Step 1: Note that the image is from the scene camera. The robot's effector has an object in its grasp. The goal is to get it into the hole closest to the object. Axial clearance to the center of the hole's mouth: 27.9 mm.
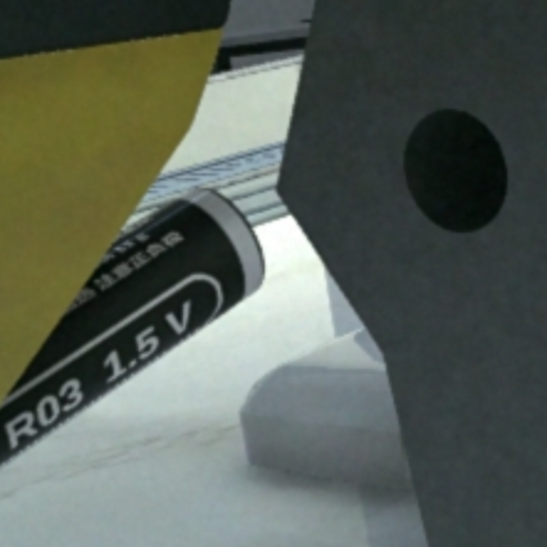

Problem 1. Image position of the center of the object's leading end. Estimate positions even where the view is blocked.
[227, 237]

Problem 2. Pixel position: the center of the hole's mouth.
[454, 171]

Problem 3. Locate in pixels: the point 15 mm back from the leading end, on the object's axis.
[89, 327]

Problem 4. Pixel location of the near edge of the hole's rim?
[503, 154]

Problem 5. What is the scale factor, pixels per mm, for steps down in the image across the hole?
10.5

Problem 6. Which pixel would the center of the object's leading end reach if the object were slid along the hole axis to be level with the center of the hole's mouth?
[427, 170]

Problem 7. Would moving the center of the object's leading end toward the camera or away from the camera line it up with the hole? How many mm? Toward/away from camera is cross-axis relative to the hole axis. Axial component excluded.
3 mm toward

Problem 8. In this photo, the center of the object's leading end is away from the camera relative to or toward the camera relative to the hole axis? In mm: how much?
3 mm away

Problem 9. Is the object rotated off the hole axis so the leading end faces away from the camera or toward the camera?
Toward

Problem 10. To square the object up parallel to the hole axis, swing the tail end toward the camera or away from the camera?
Toward

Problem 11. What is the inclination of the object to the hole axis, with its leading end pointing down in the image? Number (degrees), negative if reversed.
-13

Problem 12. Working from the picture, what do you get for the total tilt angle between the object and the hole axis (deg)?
17
